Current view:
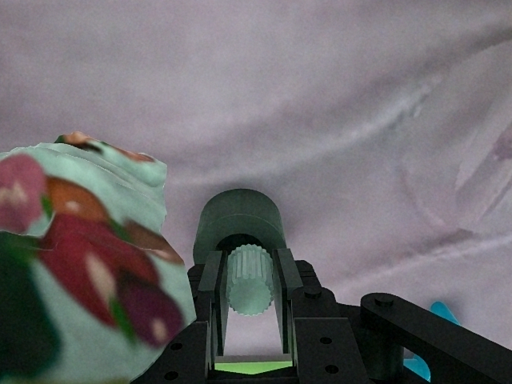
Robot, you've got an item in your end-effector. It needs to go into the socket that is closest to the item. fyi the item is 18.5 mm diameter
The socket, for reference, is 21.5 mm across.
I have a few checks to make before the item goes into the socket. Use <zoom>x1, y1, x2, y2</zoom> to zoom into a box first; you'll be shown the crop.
<zoom>180, 200, 310, 330</zoom>
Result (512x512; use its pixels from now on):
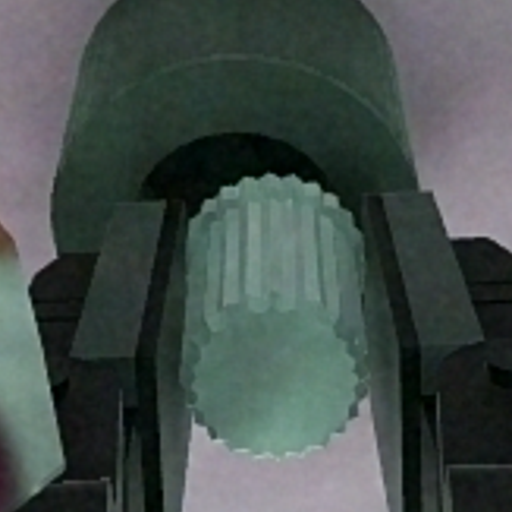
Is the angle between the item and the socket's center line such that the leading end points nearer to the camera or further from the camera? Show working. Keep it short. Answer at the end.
Leading end at (272, 258)
20 mm back along its center line: (274, 363)
If it were straight, that would be at (275, 389)
The difference has a component of 25.2 px nearer to the camera
At about 9.21 px/mm, that's 25.2 / 9.21 = 2.7 mm
Its back end leans asin(2.7 / 20) = 8° that way, so its leading end points further from the camera
So: Further
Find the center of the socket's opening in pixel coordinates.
(236, 223)
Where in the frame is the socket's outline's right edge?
(341, 222)
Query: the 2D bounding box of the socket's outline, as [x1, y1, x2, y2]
[132, 131, 341, 309]
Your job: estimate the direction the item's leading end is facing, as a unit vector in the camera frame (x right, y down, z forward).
[-0.02, -0.28, 0.96]
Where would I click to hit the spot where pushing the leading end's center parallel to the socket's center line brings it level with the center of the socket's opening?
(272, 223)
